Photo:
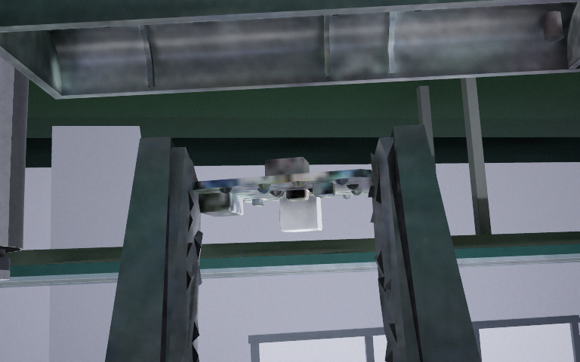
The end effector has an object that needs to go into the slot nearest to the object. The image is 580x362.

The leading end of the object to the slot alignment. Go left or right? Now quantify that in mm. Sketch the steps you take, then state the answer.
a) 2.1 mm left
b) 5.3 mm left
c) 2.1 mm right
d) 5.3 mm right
Leading end at [287, 161], slot at [315, 53]
Gap along the axis ≈ 15.4 mm
Pushed straight in, it lands at [282, 66]
Its miss has a component of 33.9 px left
Scale that way ≈ 6.43 px/mm
Offset = 33.9 / 6.43 = 5.3 mm
Final answer: d
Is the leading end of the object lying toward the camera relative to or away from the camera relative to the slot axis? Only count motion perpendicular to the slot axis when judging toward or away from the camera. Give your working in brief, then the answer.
Leading end at [287, 161], slot at [315, 53]
Gap along the axis ≈ 15.4 mm
Pushed straight in, it lands at [282, 66]
Its miss has a component of 11.4 px away from the camera
Scale that way ≈ 2.25 px/mm
Offset = 11.4 / 2.25 = 5.1 mm
Final answer: Away
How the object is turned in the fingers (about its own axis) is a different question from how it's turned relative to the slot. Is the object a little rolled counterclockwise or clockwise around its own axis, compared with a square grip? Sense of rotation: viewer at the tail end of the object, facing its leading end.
Counterclockwise
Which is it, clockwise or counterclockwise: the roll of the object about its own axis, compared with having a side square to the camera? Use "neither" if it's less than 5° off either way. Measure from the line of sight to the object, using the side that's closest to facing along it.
Counterclockwise
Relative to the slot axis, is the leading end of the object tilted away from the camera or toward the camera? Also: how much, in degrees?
Toward, 1°
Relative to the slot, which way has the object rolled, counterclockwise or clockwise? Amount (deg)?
Counterclockwise, 10°
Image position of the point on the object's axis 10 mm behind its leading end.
[290, 225]
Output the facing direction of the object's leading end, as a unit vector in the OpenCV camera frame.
[-0.05, -0.99, 0.15]
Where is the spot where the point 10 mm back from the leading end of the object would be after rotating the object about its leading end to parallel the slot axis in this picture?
[290, 225]
